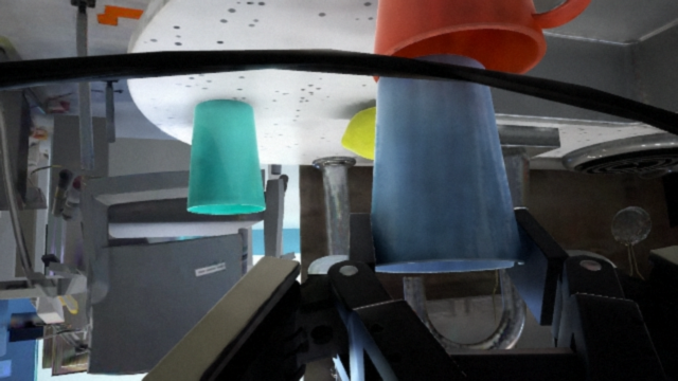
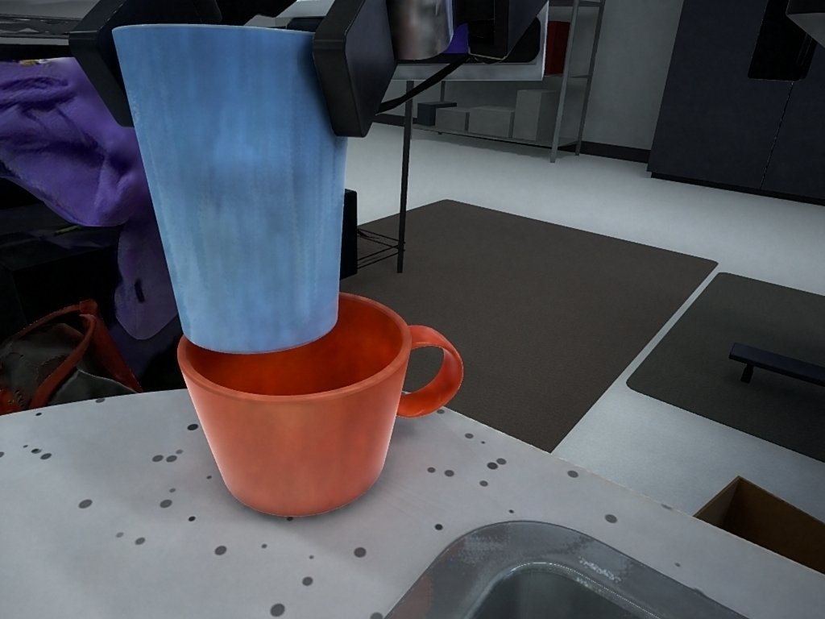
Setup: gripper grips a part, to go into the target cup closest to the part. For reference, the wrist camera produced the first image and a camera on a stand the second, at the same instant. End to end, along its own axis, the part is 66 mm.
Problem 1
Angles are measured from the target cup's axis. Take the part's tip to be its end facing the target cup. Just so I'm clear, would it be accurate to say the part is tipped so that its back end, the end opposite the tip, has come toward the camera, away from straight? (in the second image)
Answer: No
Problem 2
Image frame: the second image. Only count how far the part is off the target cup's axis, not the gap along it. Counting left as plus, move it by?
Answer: -8.7 mm
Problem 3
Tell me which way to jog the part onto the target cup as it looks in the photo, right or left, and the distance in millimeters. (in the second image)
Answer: Right, 8.7 millimeters
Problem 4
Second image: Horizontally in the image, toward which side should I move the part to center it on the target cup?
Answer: The right.
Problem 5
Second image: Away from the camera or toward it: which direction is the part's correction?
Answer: Toward the camera.
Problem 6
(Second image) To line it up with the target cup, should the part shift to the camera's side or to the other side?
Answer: the camera's side
